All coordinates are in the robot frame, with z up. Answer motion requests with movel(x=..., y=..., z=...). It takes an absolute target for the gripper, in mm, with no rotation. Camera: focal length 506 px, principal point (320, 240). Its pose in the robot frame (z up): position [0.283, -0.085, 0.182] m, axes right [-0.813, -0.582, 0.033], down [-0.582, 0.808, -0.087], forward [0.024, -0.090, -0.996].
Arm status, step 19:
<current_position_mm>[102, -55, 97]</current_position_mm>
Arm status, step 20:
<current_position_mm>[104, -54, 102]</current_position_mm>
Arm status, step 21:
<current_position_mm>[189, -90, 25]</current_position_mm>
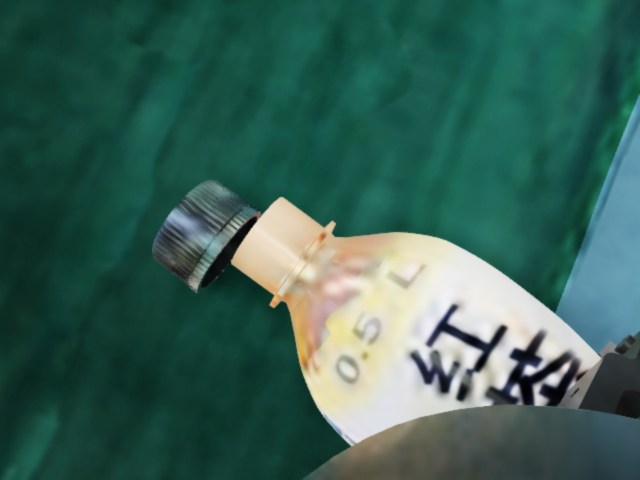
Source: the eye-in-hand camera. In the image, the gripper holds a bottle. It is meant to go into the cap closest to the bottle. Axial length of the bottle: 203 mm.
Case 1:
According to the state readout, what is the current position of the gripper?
[189, -90, 25]
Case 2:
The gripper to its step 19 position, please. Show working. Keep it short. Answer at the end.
Now at [189, -90, 25]
Move by [-87, 35, 72]
x: 189 - 87 = 102
y: -90 + 35 = -55
z: 25 + 72 = 97
So: movel(x=102, y=-55, z=97)
